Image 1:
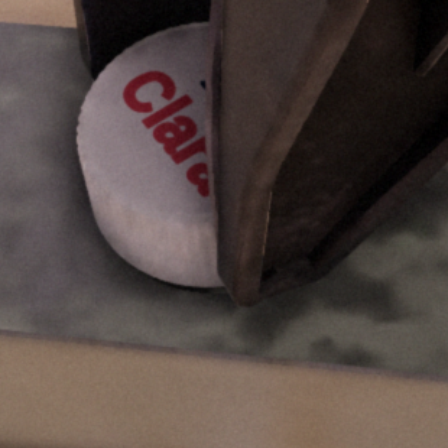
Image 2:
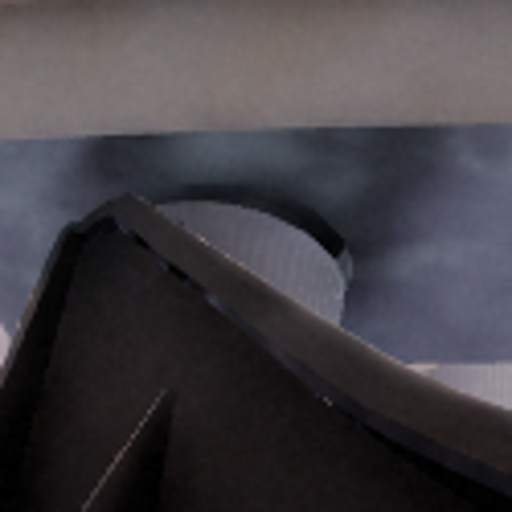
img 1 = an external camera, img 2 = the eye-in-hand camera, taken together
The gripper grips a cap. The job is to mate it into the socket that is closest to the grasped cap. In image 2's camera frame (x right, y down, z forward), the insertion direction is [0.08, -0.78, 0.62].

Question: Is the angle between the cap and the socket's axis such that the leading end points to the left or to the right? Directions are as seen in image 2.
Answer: Right

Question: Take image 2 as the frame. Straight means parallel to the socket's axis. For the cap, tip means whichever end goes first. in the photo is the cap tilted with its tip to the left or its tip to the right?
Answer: right

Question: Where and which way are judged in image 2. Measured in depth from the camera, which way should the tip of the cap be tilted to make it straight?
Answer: Away from the camera

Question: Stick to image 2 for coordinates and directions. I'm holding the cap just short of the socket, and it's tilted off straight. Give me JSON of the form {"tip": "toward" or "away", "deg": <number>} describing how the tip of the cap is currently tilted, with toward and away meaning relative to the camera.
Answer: {"tip": "toward", "deg": 3.9}
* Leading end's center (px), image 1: (214, 179)
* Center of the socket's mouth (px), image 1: (218, 187)
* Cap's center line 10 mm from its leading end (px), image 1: (204, 132)
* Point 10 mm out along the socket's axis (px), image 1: (216, 137)
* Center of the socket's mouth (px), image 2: (229, 266)
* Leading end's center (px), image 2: (225, 278)
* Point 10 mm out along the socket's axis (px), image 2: (221, 330)
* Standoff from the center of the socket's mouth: 1.8 mm
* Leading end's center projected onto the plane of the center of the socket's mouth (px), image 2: (226, 267)
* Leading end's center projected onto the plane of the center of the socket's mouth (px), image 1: (214, 188)

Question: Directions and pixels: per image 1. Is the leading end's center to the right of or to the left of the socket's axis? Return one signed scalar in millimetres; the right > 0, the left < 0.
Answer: -0.4
